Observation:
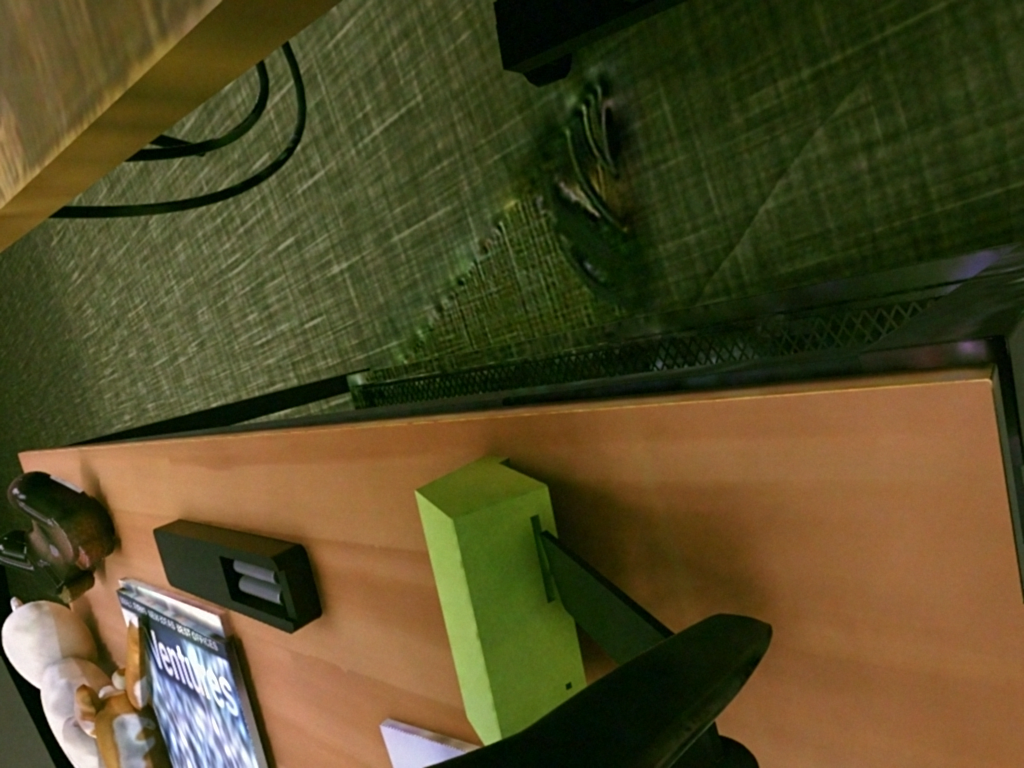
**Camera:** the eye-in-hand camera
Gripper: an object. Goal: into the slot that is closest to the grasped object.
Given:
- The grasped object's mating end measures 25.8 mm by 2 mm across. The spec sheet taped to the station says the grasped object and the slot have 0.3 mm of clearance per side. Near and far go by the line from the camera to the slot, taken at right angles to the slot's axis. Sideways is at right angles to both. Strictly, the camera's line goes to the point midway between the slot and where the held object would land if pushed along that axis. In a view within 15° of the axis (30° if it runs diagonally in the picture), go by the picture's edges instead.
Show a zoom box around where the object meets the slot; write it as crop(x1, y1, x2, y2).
crop(490, 480, 720, 710)
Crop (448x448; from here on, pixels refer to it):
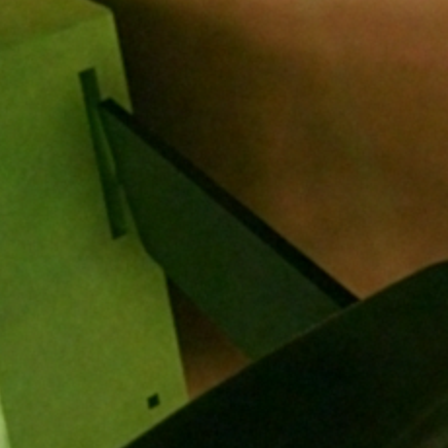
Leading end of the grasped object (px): [124, 172]
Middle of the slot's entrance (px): [103, 154]
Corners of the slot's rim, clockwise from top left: [78, 72], [94, 66], [128, 233], [112, 240]
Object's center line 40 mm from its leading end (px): [271, 308]
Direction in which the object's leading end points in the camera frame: [-0.36, -0.11, 0.93]
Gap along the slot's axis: 2.2 mm
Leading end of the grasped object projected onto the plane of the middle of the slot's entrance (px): [117, 168]
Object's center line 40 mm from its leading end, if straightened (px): [287, 286]

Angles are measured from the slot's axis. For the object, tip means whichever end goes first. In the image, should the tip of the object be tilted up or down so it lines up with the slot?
down

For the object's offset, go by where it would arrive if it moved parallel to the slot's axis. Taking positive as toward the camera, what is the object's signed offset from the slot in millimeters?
-3.3 mm

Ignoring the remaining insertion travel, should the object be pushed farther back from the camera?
No.

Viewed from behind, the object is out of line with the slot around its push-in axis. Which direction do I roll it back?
Clockwise

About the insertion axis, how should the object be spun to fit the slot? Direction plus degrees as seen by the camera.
CW 8°
